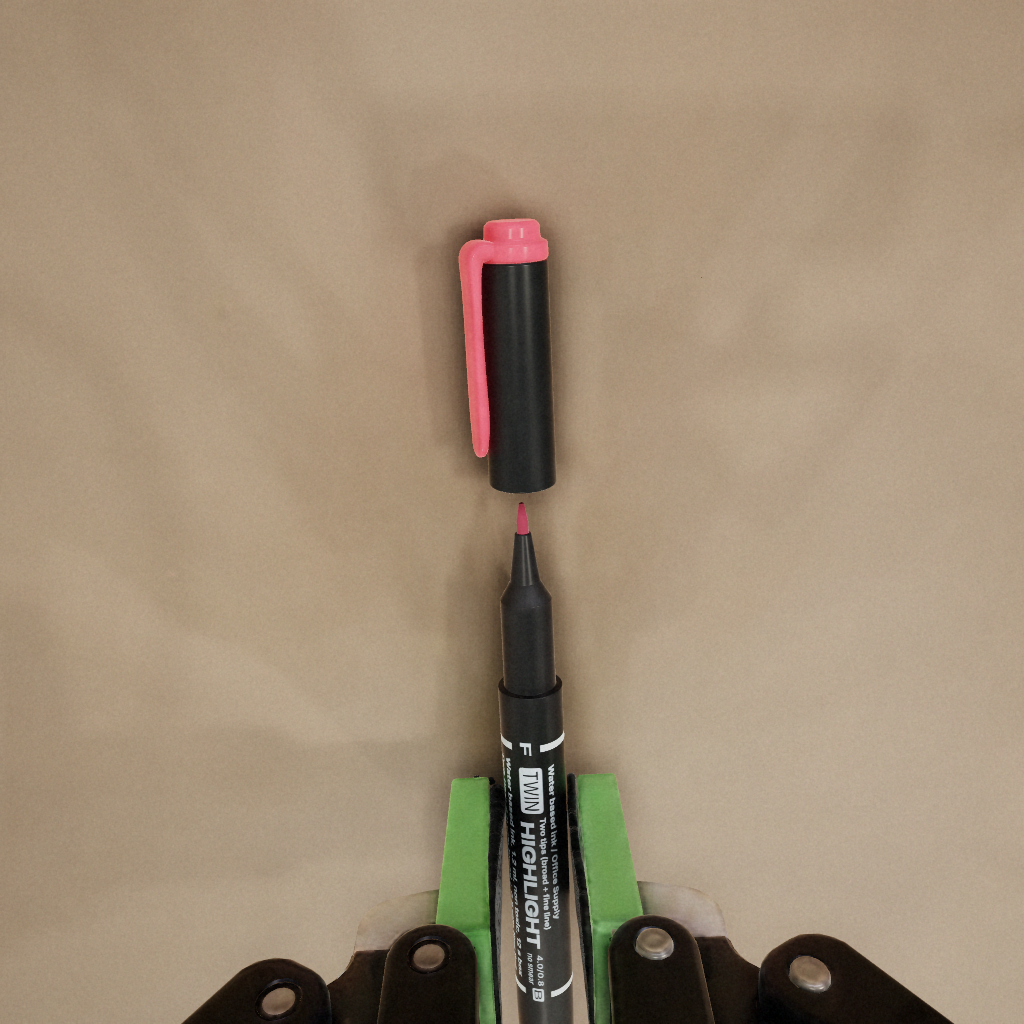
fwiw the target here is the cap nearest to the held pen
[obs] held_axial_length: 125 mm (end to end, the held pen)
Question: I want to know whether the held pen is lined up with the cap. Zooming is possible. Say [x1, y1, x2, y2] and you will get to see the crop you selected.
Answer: [400, 440, 660, 700]
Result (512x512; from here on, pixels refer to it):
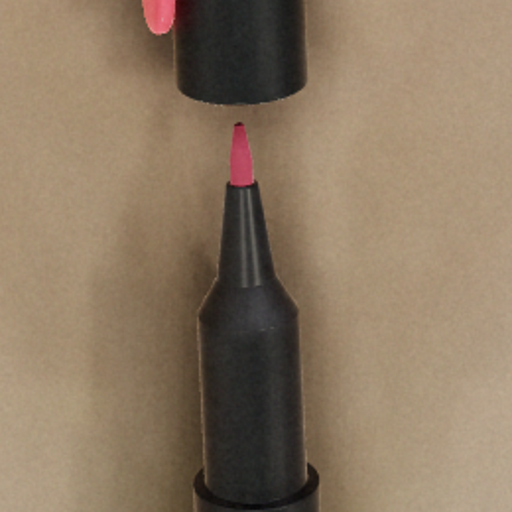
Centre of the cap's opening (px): [242, 82]
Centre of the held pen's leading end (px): [238, 122]
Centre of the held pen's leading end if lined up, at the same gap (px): [243, 110]
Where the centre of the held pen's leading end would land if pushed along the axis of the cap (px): [237, 94]
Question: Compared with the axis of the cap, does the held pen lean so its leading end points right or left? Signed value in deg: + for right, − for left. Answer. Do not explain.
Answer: 0
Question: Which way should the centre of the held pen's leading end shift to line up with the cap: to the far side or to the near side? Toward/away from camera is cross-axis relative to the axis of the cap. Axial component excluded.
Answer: Far side
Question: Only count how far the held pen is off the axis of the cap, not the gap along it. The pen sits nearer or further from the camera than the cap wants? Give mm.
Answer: Nearer, 2.6 mm.
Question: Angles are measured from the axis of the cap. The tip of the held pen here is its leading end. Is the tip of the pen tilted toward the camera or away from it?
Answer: away
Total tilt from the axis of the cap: 6°
